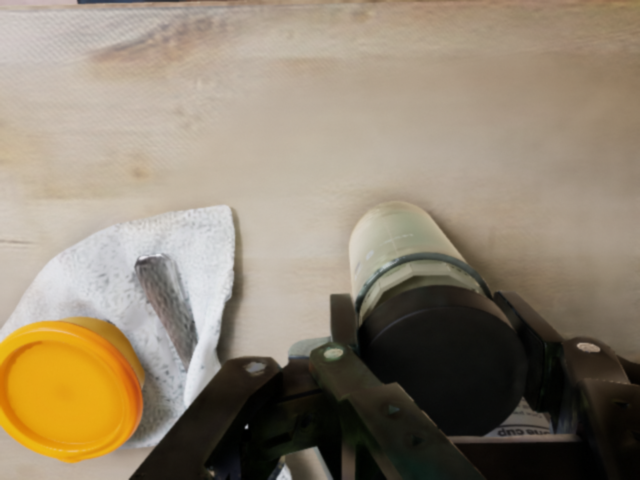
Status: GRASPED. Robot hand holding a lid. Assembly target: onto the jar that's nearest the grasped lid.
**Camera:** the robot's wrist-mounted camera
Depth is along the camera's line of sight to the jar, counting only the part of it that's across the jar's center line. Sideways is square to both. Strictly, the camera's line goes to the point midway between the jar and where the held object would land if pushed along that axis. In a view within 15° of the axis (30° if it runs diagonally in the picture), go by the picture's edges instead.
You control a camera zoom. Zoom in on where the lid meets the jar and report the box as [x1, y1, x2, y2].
[250, 200, 530, 480]
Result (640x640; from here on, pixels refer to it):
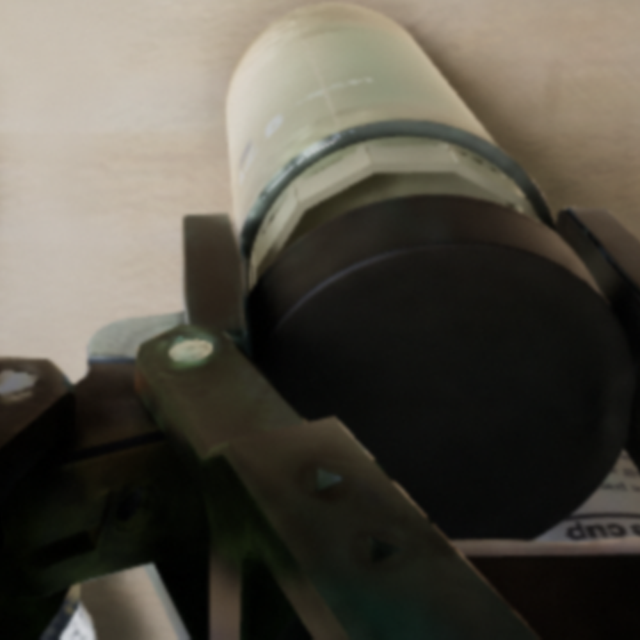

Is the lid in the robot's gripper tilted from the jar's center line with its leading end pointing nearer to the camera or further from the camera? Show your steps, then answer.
If it were straight, the lid would be seen about 31° from end-on
It's seen about 38° from end-on
Its back end leans 38 - 31 = 7° further from the camera, so its leading end points nearer to the camera
=> Nearer

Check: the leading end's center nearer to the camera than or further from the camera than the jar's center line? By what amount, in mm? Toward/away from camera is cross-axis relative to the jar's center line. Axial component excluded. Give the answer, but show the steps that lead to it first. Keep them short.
Leading end at [415, 360], jar at [410, 306]
Gap along the axis ≈ 10.3 mm
Pushed straight on, it lands at [401, 323]
Its miss has a component of 13.6 px further from the camera
Scale that way ≈ 6.41 px/mm
Offset = 13.6 / 6.41 = 2.1 mm
=> 2.1 mm further
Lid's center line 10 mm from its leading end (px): [433, 408]
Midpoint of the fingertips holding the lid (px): [386, 264]
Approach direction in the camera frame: [0.03, -0.28, 0.96]
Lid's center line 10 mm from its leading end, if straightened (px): [430, 401]
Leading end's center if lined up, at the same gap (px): [424, 342]
